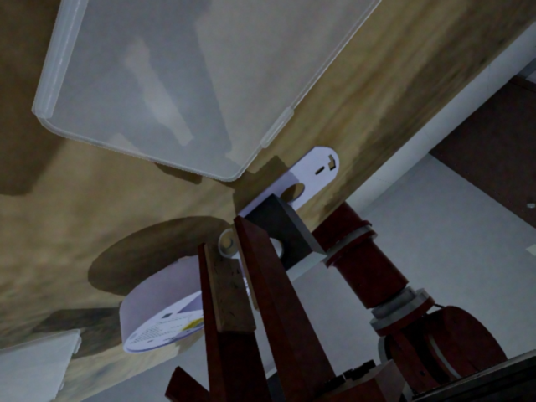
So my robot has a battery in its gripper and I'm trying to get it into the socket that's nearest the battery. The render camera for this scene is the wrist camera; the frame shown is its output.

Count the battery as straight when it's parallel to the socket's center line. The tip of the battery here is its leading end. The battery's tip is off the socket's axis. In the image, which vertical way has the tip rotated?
Up

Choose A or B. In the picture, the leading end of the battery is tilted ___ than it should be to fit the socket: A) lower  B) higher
B

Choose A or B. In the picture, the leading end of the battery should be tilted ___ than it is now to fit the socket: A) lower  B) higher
A

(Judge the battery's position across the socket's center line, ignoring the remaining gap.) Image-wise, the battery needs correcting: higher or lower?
Lower
